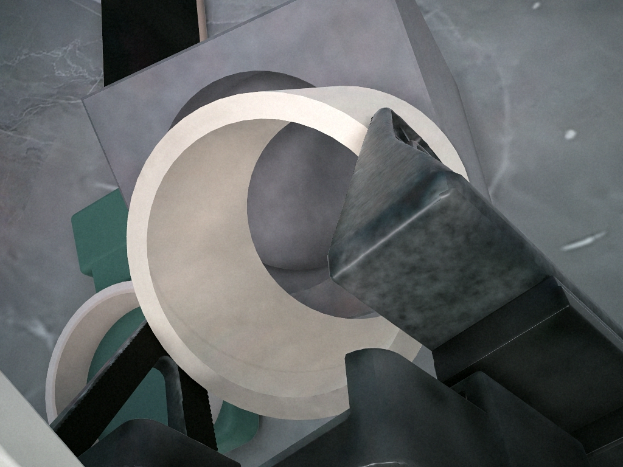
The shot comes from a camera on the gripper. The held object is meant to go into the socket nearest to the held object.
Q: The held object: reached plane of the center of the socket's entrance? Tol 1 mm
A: no
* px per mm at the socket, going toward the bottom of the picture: 2.7
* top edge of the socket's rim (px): (259, 70)
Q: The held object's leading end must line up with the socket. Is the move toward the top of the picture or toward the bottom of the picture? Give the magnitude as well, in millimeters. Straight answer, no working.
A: up, 2 mm
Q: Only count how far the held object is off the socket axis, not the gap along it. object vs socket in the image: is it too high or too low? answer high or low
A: low
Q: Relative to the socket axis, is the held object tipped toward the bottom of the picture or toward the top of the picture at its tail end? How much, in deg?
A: up, 1 deg
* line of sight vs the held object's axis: 21 deg
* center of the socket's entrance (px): (261, 187)
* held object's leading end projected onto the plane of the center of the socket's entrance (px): (363, 198)
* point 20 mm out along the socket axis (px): (242, 197)
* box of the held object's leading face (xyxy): [230, 85, 474, 336]
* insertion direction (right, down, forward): [0.27, -0.23, 0.93]
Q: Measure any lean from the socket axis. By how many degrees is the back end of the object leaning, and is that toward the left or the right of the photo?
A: 5°, toward the left.
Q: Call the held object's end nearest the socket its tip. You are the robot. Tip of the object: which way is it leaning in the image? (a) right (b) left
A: a
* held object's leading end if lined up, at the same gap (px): (232, 202)
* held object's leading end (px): (345, 216)
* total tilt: 5 deg
